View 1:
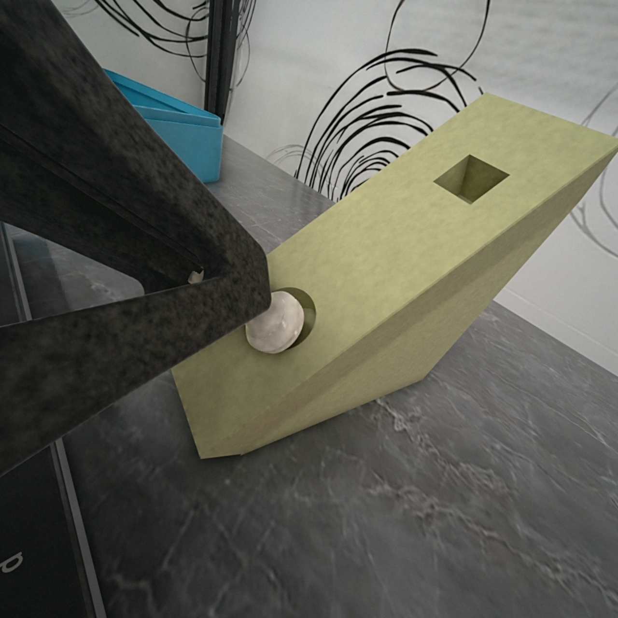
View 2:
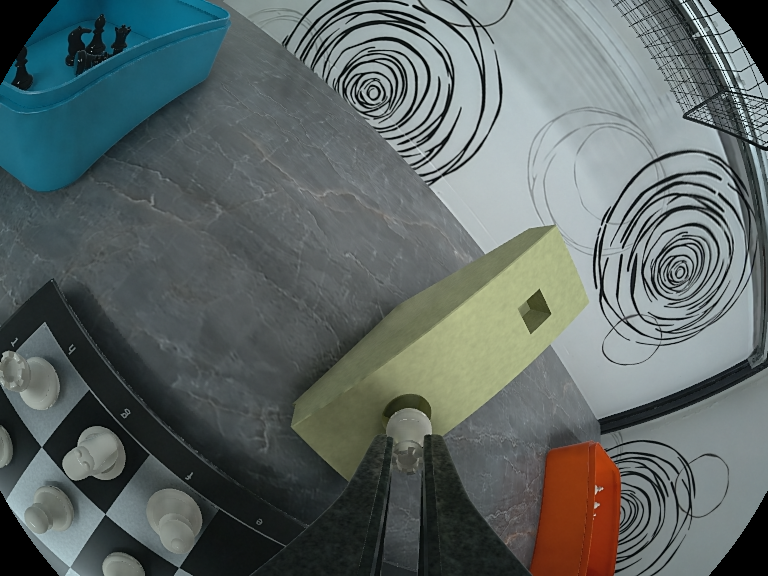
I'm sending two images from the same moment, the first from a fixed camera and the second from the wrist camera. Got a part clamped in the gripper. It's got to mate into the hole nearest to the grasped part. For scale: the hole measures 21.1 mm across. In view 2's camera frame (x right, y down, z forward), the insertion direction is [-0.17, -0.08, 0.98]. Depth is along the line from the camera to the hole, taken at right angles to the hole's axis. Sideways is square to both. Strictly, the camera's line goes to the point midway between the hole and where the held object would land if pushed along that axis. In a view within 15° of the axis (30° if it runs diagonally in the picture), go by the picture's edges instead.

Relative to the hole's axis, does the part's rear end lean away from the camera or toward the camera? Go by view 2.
toward
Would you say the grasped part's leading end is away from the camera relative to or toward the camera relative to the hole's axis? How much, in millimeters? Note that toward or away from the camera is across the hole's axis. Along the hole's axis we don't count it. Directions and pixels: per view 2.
away, 4 mm
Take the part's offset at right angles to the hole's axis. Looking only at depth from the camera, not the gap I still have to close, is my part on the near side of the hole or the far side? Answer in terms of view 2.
It's on the far side.
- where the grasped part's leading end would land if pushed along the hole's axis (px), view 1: (283, 328)
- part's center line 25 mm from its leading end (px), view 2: (407, 458)
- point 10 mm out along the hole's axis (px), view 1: (269, 303)
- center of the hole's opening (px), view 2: (407, 416)
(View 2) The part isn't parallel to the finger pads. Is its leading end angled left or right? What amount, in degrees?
right, 1°
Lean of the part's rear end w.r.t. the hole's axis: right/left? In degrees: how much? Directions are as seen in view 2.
left, 12°
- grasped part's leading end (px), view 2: (409, 426)
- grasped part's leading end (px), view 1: (280, 325)
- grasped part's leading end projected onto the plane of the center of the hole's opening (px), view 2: (407, 423)
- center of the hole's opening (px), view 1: (283, 317)
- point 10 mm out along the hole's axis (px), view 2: (413, 428)
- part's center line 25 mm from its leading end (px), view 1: (213, 282)
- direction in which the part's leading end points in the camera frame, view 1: [0.54, 0.44, 0.72]
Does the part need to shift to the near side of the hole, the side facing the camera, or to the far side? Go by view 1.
far
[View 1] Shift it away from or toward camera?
Away
